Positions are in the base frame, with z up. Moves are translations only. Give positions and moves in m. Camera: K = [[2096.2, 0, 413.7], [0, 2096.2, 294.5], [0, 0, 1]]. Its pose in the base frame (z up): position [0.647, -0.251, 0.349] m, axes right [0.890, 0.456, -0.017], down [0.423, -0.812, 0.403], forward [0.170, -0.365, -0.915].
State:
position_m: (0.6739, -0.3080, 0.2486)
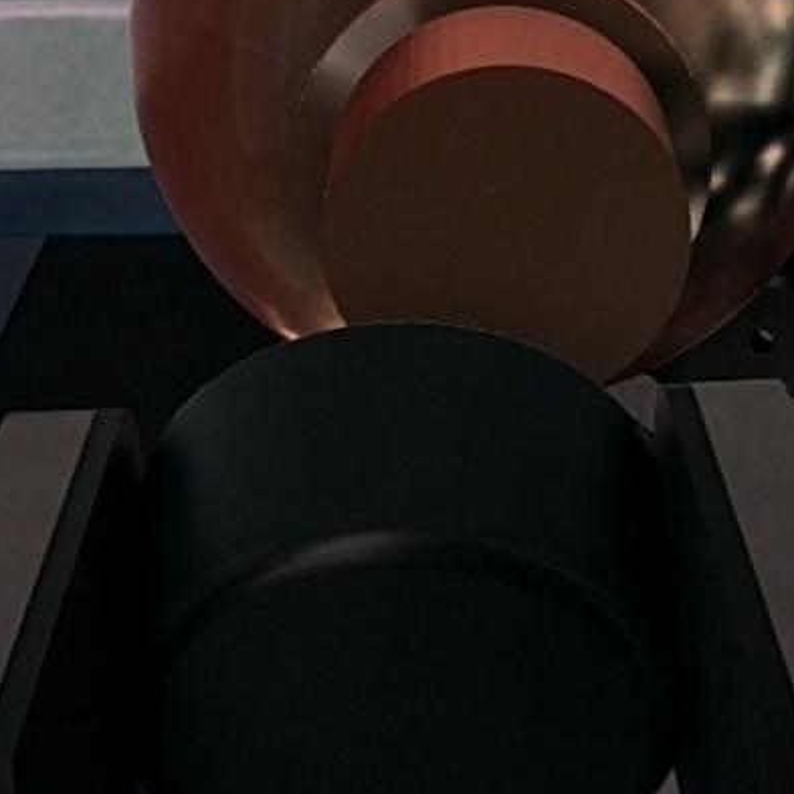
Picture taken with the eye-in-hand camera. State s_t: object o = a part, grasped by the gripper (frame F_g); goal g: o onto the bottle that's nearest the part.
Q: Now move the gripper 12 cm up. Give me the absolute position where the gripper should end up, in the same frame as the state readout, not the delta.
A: (0.6739, -0.3080, 0.3686)
